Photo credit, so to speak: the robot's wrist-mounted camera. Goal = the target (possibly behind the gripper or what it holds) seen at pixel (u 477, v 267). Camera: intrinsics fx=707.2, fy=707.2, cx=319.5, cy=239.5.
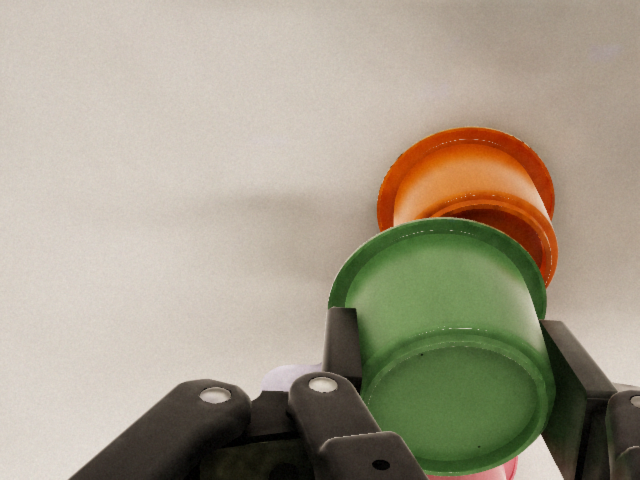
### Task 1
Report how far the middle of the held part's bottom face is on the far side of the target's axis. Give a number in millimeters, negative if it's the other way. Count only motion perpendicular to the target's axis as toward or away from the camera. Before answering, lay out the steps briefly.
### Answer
Leading end at (435, 308), target at (477, 267)
Gap along the axis ≈ 5.2 mm
Pushed straight on, it lands at (433, 296)
Its miss has a component of 21.7 px further from the camera
Scale that way ≈ 3.21 px/mm
Offset = 21.7 / 3.21 = 6.8 mm
Final answer: 6.8
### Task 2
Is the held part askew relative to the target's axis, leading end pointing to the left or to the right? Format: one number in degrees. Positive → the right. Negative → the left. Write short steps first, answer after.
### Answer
Leading end at (435, 308)
30 mm back along its center line: (449, 390)
If it were straight, that would be at (445, 389)
The difference has a component of 4.2 px to the right
At about 4.61 px/mm, that's 4.2 / 4.61 = 0.9 mm
Its rear end leans asin(0.9 / 30) = 2° that way, so its leading end points to the left
Final answer: -2
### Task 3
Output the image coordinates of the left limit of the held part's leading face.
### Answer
(330, 326)
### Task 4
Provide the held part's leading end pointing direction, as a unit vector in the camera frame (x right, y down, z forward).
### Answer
[0.03, -0.52, 0.85]
